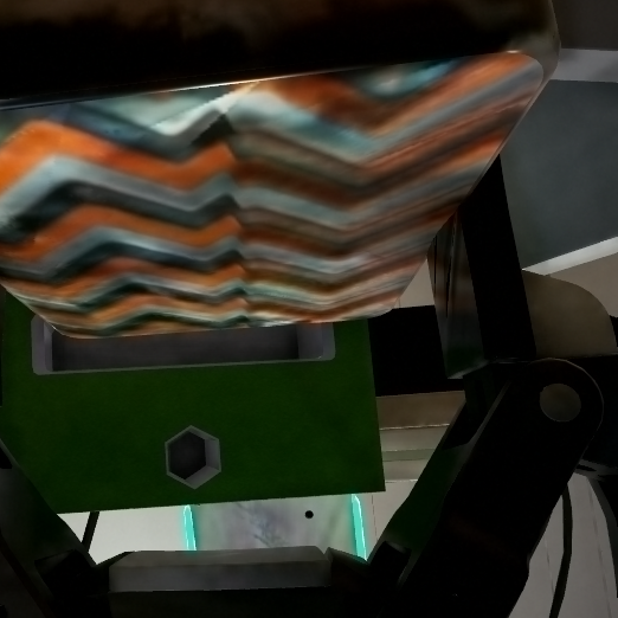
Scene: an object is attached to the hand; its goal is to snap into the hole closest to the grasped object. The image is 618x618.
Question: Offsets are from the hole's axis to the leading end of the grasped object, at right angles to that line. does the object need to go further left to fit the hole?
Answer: yes
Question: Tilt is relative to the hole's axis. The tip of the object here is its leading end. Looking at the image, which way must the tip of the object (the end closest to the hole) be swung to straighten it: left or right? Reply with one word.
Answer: left
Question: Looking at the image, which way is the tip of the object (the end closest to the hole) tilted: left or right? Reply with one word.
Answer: right
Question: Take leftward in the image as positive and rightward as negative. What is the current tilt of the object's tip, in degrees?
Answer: -12.8°
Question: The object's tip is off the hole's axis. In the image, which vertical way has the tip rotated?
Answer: Down
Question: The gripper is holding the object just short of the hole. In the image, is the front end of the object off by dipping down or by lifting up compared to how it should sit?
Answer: down
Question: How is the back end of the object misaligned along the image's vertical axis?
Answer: Tilted up
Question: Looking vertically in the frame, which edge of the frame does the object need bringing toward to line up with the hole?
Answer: The bottom edge
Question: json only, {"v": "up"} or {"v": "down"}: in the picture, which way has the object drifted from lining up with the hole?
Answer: {"v": "up"}
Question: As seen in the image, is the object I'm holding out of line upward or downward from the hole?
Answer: upward
